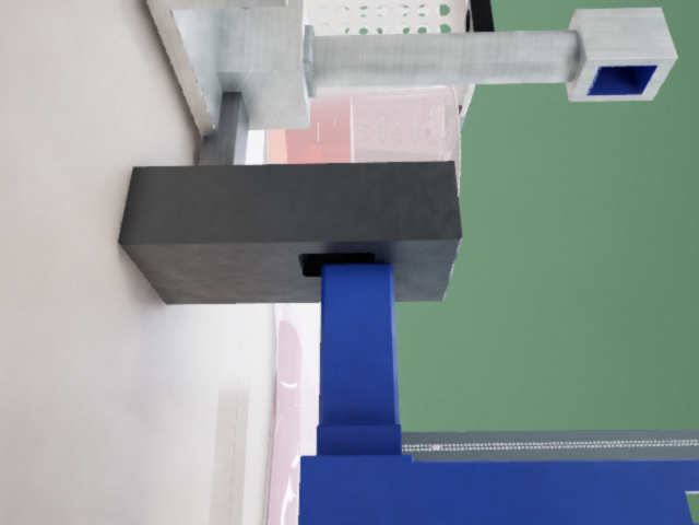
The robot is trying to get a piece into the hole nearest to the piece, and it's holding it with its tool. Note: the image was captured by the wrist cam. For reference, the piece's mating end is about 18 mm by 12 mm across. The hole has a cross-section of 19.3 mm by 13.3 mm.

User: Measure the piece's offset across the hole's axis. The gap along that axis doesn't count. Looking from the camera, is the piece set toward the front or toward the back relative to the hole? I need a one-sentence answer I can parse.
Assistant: It is set toward the back.
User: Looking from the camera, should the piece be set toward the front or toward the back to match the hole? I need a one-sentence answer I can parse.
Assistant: It should be set toward the front.
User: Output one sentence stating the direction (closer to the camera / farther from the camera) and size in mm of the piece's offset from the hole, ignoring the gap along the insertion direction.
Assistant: The piece is 2 mm farther from the camera.
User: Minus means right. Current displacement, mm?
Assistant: -5 mm
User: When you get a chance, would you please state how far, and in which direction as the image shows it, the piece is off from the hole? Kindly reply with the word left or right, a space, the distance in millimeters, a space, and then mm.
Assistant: right 5 mm
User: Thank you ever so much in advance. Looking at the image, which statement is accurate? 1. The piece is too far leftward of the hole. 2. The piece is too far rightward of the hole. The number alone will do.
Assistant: 2
